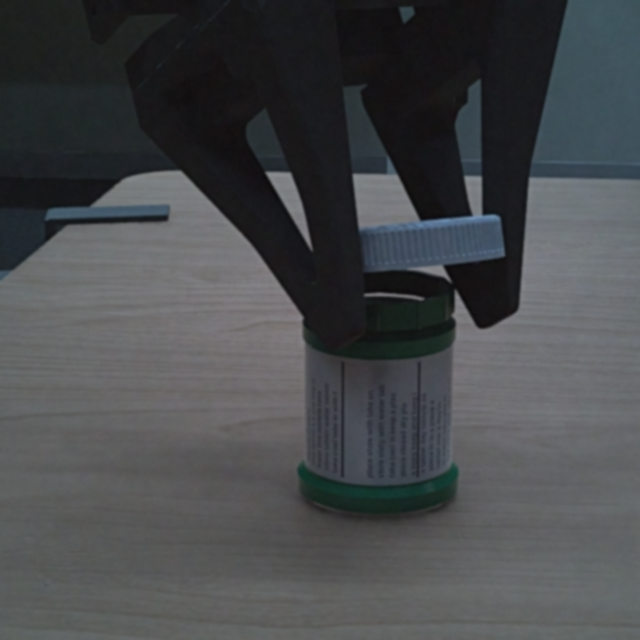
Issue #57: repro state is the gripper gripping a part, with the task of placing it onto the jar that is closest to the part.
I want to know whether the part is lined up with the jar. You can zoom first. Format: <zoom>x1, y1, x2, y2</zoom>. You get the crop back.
<zoom>160, 160, 540, 540</zoom>
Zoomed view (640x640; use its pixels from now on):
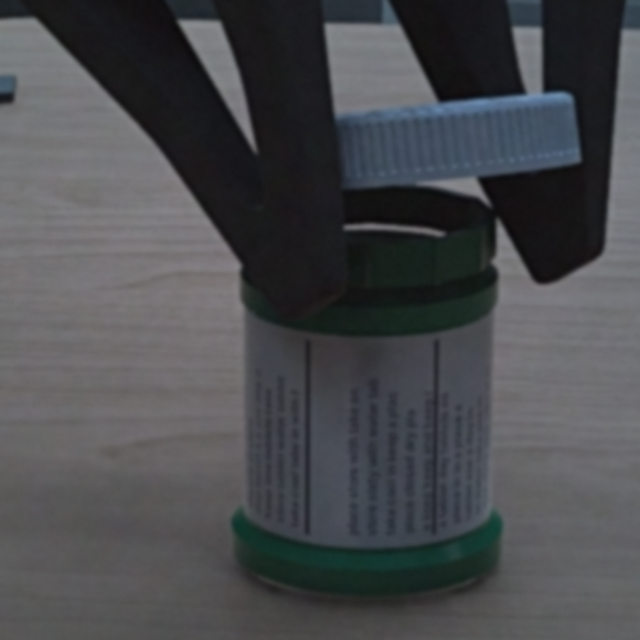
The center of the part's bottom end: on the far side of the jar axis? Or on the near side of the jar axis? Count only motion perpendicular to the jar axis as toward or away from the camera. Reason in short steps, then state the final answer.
Bottom at (429, 175), jar at (369, 210)
Gap along the axis ≈ 7.4 mm
Pushed straight on, it lands at (429, 228)
Its miss has a component of 17.9 px to the near side
Scale that way ≈ 1.82 px/mm
Offset = 17.9 / 1.82 = 9.8 mm
=> near side
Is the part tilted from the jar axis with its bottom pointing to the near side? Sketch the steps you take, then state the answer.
If it were straight, the part would be seen about 76° from end-on
It's seen about 88° from end-on
Its upper end leans 88 - 76 = 12° to the far side, so its bottom points to the near side
=> yes
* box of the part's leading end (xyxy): [279, 160, 579, 191]
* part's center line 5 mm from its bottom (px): (426, 139)
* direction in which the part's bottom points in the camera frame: [0.10, 0.99, 0.06]
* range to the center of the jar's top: 45.9 cm
